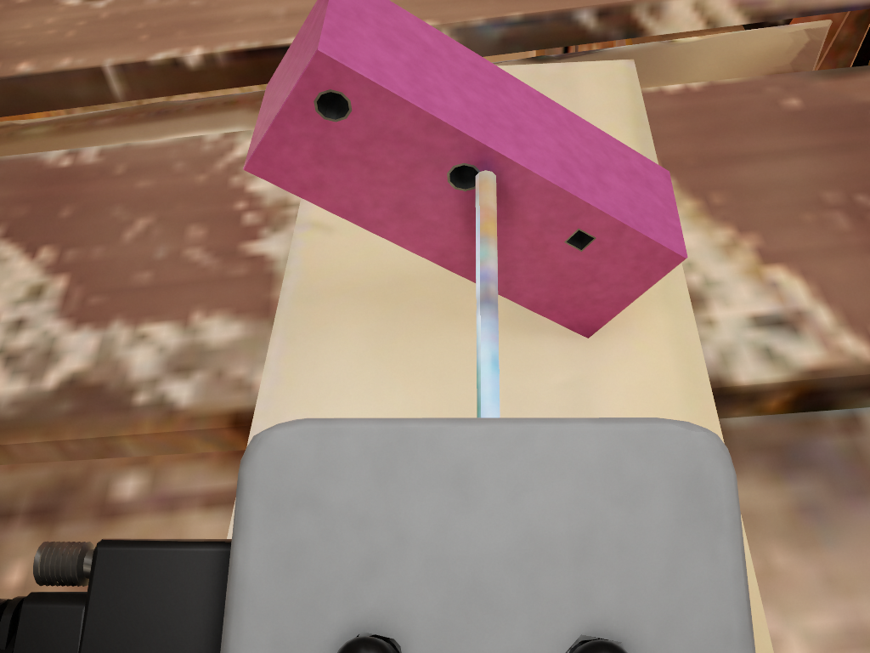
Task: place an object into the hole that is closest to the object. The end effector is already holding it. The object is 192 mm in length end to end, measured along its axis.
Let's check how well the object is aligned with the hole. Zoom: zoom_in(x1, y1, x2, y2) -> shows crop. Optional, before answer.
zoom_in(430, 140, 560, 270)
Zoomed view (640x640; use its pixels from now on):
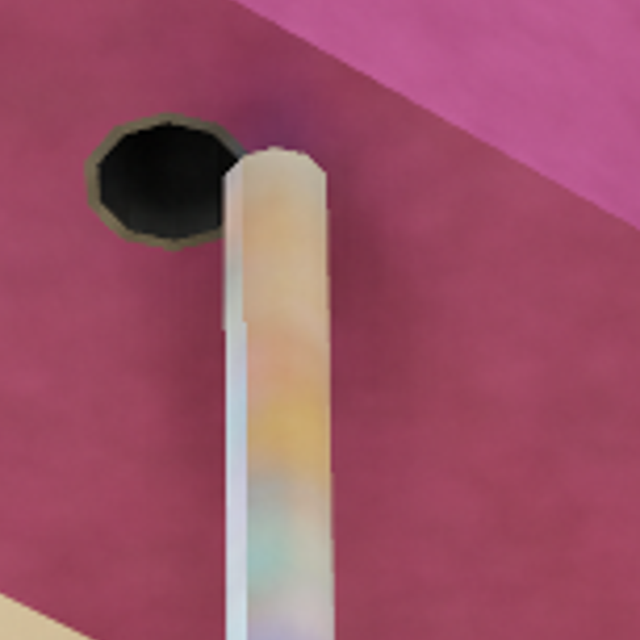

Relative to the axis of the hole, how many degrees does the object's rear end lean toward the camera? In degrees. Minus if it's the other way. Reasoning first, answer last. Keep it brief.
Leading end at [275, 167]
30 mm back along its center line: [279, 535]
If it were straight, that would be at [275, 499]
The difference has a component of 38.3 px away from the camera
At about 12.65 px/mm, that's 38.3 / 12.65 = 3.0 mm
Its rear end leans asin(3.0 / 30) = 6° that way, so its leading end points toward the camera
Answer: -6

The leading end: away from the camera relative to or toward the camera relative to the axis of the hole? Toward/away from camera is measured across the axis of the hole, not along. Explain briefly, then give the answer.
Leading end at [275, 167], hole at [170, 182]
Gap along the axis ≈ 1.3 mm
Pushed straight in, it lands at [275, 154]
Its miss has a component of 28.7 px toward the camera
Scale that way ≈ 12.66 px/mm
Offset = 28.7 / 12.66 = 2.3 mm
Answer: Toward

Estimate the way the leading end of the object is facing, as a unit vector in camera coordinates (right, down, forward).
[0.03, -0.81, 0.58]

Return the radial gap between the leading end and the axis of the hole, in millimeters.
6.9
